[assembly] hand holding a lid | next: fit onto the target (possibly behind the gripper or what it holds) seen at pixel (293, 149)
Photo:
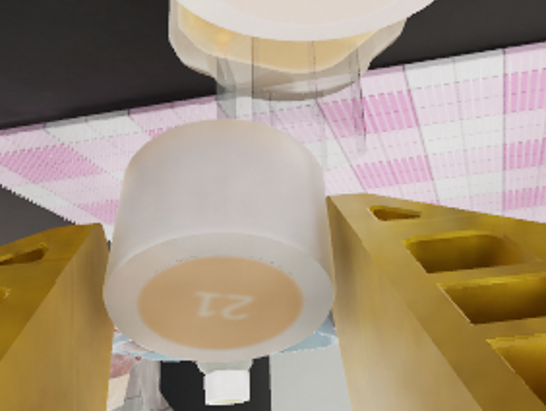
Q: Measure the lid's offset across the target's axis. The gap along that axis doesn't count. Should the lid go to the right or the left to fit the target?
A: It should go to the right.
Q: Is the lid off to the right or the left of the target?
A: It's off to the left.
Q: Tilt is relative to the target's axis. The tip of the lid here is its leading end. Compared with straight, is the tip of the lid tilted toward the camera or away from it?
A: The tip is tilted 22° away from the camera.
